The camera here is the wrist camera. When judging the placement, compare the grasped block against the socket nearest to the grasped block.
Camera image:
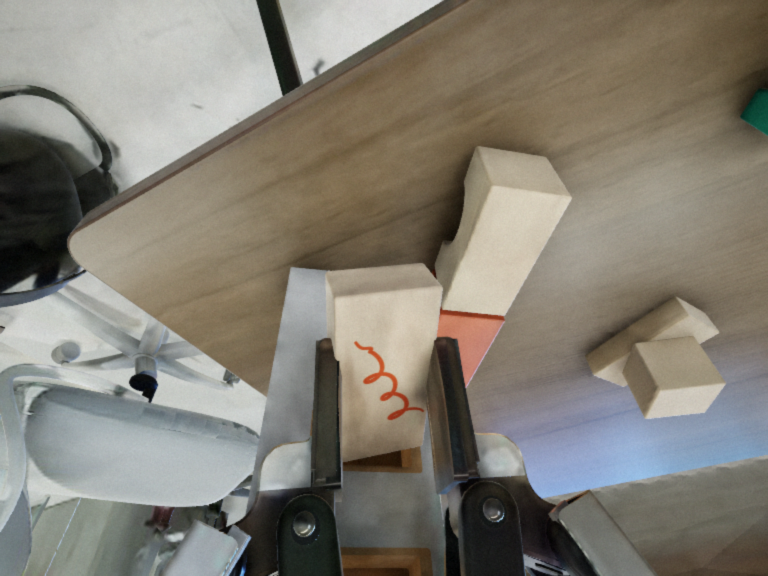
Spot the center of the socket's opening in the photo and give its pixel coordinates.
[365, 439]
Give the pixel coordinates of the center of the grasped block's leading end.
[375, 436]
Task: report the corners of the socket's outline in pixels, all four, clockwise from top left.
[321, 413], [408, 417], [412, 467], [318, 464]
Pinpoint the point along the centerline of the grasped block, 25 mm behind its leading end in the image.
[378, 380]
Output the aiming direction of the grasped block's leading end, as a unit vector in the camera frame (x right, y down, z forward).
[-0.04, 0.87, 0.49]
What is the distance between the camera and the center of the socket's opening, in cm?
15.1 cm
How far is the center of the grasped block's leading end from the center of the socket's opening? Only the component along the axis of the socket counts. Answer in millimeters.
4 mm
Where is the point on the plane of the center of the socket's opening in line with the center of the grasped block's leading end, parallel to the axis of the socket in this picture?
[374, 441]
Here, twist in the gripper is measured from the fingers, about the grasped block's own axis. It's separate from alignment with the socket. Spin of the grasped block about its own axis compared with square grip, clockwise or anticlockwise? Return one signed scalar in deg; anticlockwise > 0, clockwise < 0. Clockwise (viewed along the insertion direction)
11
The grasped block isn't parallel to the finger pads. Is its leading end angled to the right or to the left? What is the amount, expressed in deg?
0 degrees
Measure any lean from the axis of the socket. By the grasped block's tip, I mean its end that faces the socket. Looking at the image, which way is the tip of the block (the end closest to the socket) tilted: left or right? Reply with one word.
right
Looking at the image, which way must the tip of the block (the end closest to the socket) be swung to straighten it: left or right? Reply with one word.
left
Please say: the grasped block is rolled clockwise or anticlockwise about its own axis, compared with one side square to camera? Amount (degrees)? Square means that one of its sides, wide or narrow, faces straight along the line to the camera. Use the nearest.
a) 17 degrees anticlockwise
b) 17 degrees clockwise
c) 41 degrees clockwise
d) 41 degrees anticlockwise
a
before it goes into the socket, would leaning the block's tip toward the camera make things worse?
yes
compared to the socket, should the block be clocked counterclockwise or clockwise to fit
clockwise
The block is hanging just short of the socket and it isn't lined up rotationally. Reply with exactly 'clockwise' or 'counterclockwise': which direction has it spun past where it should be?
counterclockwise
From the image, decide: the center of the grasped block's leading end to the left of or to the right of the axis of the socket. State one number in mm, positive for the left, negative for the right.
-3
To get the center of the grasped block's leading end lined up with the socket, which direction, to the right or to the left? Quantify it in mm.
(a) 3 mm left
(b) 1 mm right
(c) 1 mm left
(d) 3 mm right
a
